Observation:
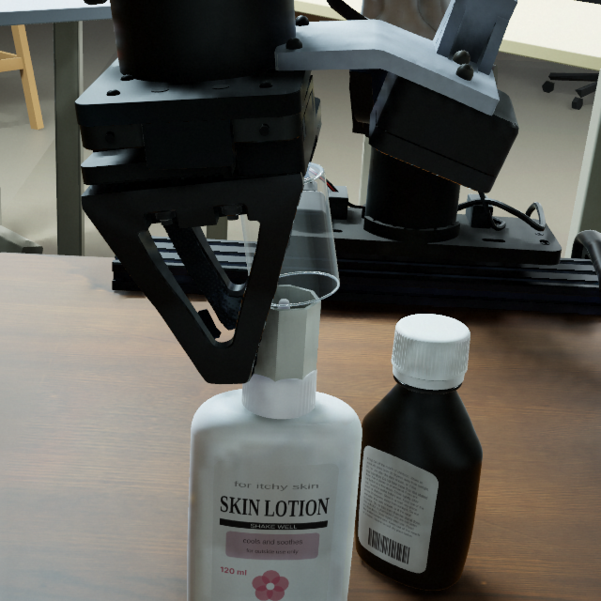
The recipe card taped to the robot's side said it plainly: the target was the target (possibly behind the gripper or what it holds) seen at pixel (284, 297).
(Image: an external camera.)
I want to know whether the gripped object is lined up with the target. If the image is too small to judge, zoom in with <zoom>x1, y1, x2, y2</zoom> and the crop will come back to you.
<zoom>220, 200, 390, 370</zoom>
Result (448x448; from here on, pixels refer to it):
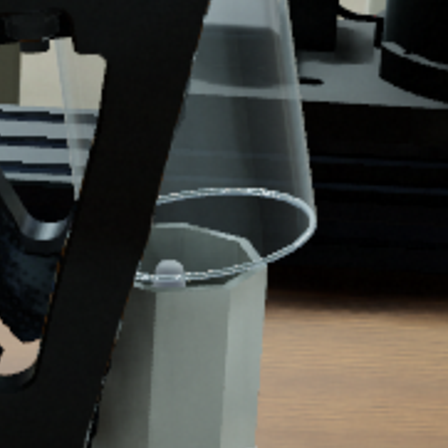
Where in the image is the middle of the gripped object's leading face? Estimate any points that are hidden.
(199, 235)
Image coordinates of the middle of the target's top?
(170, 256)
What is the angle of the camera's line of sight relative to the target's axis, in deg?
68.6°
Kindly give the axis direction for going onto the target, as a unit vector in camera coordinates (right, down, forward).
[-0.06, 0.93, 0.37]
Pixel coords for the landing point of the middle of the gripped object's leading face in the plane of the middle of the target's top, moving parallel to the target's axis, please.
(198, 259)
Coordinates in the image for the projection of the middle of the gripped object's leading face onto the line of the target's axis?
(172, 232)
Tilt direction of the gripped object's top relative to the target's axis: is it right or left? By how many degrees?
left, 10.4°
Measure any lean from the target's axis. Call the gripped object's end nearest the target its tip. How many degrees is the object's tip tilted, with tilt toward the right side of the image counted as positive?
10.4°
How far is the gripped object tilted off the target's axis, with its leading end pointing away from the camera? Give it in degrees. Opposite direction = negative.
+0.4
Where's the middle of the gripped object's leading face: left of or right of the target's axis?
right
